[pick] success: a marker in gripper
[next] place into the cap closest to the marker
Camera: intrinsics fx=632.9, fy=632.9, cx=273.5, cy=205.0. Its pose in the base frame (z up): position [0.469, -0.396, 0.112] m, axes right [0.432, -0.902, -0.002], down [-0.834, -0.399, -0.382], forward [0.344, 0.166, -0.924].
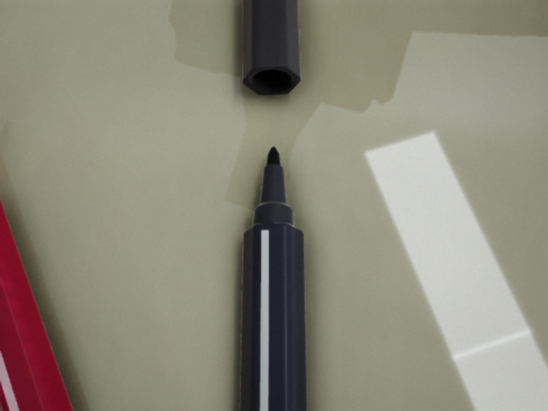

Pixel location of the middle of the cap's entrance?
[271, 81]
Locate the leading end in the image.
[273, 146]
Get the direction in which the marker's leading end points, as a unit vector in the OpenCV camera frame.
[0.00, -0.92, 0.38]
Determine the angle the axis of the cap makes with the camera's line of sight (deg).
57
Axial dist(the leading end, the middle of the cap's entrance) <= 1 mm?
no
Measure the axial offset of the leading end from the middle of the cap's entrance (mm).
13
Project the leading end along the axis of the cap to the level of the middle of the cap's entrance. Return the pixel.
[272, 88]
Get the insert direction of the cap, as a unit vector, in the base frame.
[0.89, 0.45, 0.00]
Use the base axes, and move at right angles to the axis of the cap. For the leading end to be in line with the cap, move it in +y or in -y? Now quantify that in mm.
0 mm
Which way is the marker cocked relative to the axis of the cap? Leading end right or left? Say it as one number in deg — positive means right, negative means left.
1
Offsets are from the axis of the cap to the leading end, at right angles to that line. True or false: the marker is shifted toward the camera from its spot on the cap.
False
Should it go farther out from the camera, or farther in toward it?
Farther in toward the camera, 2 mm.
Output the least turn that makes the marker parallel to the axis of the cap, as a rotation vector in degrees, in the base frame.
[0, 0, 1]
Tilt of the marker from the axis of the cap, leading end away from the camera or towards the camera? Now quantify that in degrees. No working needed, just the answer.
0°
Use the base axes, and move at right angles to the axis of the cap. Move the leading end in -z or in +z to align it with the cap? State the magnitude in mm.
2 mm +z
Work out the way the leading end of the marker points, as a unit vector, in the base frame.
[0.90, 0.43, 0.00]
